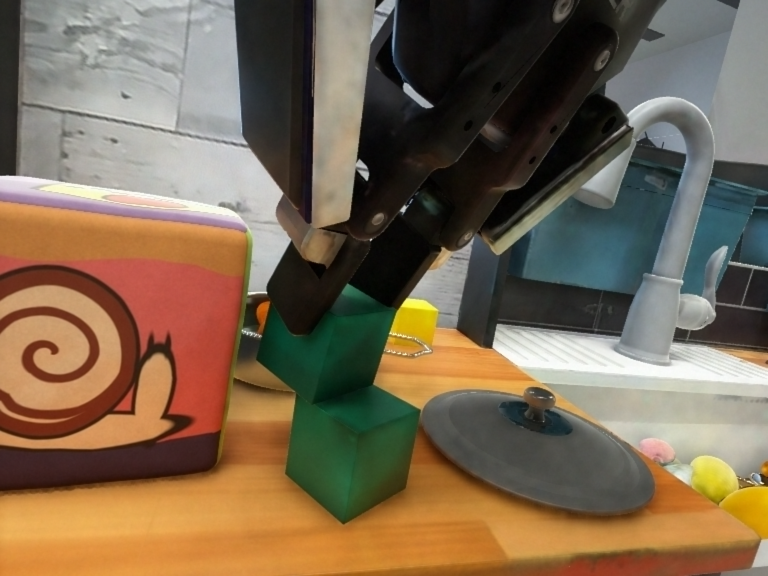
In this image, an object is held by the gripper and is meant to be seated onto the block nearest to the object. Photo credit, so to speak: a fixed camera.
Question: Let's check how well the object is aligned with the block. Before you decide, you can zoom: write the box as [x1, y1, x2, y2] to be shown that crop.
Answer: [130, 170, 520, 560]
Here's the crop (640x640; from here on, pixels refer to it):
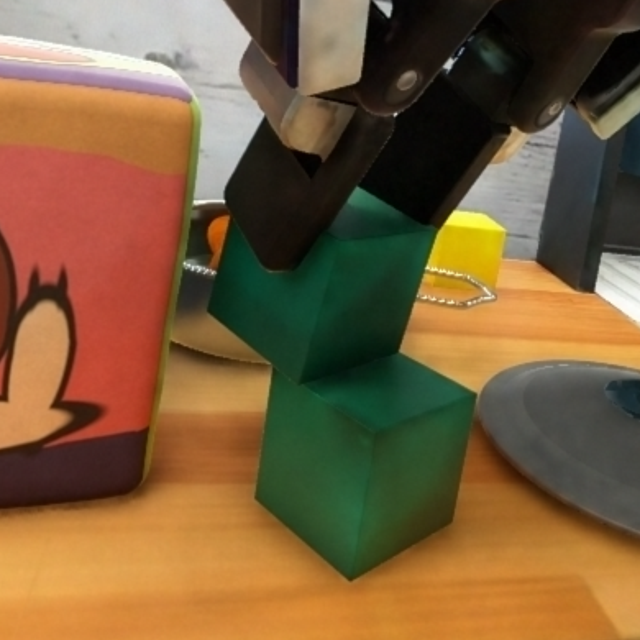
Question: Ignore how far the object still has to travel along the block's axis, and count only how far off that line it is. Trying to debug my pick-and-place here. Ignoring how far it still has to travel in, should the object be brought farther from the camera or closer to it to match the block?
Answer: Closer
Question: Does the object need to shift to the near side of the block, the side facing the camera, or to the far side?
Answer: near
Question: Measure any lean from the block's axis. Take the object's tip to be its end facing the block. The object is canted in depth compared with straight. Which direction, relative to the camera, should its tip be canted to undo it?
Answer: Toward the camera
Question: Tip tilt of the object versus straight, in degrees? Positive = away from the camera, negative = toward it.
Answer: +6°
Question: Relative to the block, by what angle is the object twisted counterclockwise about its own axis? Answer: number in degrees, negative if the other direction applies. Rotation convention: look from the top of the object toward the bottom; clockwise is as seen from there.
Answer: +4
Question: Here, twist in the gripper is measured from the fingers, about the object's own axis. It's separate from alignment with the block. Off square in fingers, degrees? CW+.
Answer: -5°
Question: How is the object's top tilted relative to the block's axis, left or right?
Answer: Right
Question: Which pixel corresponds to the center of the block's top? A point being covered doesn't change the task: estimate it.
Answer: (376, 378)
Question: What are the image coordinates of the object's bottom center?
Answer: (304, 333)
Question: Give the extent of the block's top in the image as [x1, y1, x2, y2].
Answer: [270, 338, 479, 432]
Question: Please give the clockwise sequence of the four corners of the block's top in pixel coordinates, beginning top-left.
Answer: (270, 364), (377, 338), (479, 392), (375, 432)
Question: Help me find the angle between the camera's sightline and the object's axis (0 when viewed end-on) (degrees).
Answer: 62°
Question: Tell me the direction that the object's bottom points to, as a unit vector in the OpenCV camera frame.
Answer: [-0.29, 0.92, 0.25]
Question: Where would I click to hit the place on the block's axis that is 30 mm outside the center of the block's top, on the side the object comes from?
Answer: (400, 232)
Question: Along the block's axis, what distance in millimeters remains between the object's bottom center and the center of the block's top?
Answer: 3.1 mm
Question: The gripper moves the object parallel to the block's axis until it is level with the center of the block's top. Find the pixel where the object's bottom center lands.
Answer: (302, 347)
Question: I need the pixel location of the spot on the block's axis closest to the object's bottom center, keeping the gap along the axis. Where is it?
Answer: (378, 364)
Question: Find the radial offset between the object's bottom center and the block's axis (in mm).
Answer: 18.9 mm
